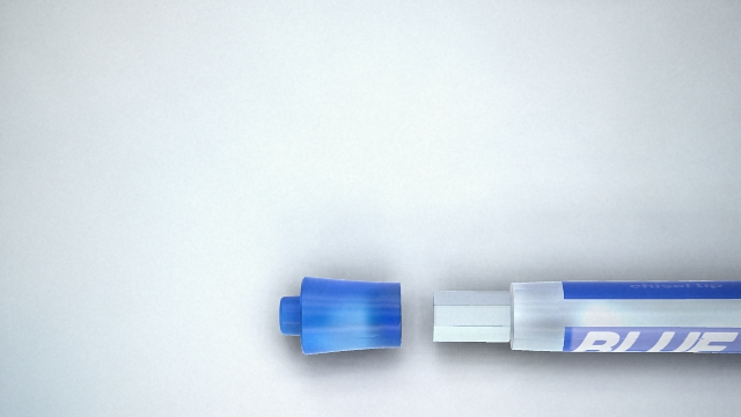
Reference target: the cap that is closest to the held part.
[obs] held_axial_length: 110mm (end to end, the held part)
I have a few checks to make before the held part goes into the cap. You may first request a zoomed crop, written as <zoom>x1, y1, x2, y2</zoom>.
<zoom>330, 120, 620, 410</zoom>
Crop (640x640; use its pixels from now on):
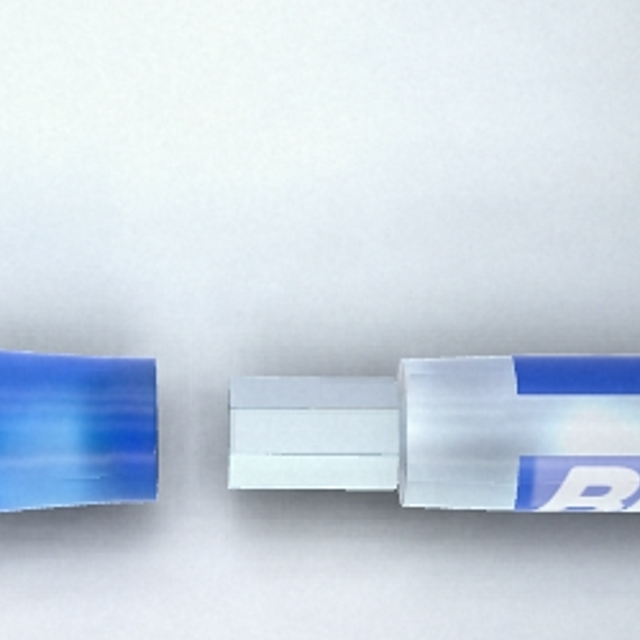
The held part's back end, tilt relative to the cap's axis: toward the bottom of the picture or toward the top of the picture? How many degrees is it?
0°
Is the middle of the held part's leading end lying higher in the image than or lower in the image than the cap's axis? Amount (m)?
0.000 m
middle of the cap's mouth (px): [156, 429]
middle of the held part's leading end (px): [228, 432]
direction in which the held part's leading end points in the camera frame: [-1.00, 0.00, 0.04]
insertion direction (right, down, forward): [-1.00, 0.01, 0.04]
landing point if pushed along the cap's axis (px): [156, 433]
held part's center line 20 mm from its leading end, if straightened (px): [412, 431]
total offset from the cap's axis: 0.000 m
